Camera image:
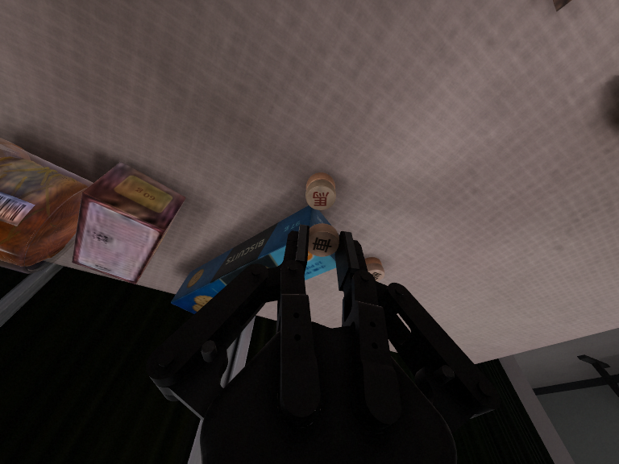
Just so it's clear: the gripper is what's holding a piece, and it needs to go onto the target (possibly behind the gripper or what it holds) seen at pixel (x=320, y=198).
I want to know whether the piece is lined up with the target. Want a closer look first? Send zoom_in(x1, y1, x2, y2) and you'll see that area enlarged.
zoom_in(280, 180, 380, 280)
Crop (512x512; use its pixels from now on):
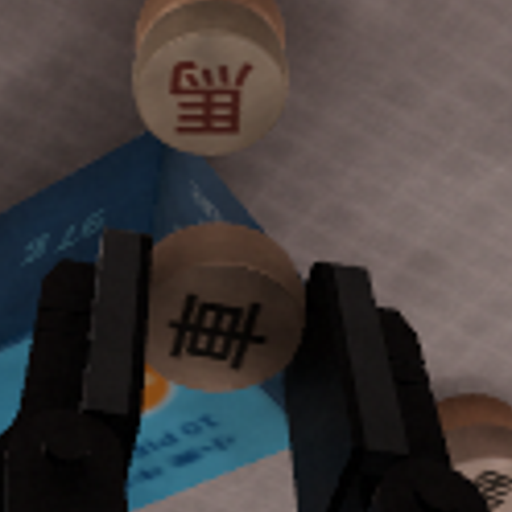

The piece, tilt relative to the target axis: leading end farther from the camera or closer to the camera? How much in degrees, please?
farther, 7°

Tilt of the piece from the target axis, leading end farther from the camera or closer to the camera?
farther

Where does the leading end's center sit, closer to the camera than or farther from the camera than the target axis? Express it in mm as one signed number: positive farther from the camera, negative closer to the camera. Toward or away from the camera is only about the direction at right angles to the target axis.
12.9

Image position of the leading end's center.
(216, 286)

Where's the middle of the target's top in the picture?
(211, 98)

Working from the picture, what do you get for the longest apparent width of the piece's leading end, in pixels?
166 px

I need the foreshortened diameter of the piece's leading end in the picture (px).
129 px

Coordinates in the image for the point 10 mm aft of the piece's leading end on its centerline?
(217, 330)

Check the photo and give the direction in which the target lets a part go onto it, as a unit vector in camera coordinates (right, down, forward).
[0.02, -0.69, 0.72]

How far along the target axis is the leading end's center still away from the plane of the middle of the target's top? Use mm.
30.1 mm

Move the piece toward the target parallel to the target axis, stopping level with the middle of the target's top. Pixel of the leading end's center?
(212, 161)
